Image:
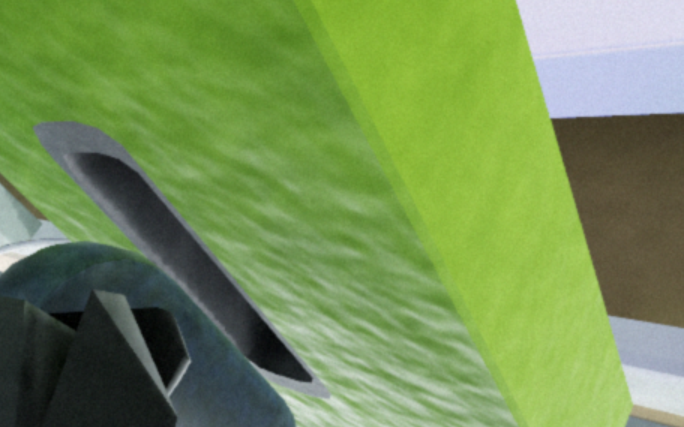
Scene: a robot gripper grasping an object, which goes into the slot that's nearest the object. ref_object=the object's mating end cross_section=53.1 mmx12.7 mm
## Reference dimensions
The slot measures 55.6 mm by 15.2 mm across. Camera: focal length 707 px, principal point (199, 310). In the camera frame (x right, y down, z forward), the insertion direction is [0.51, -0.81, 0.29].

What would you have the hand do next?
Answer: Shift the object 4.6 mm left and 12.6 mm away from the camera. Then push it straight in.
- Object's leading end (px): (211, 332)
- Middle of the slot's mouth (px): (202, 283)
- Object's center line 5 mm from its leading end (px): (190, 364)
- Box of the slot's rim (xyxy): [51, 151, 321, 388]
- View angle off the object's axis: 74°
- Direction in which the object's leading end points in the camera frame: [0.52, -0.81, 0.29]
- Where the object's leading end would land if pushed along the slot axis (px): (246, 274)
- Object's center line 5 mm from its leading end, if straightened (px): (191, 364)
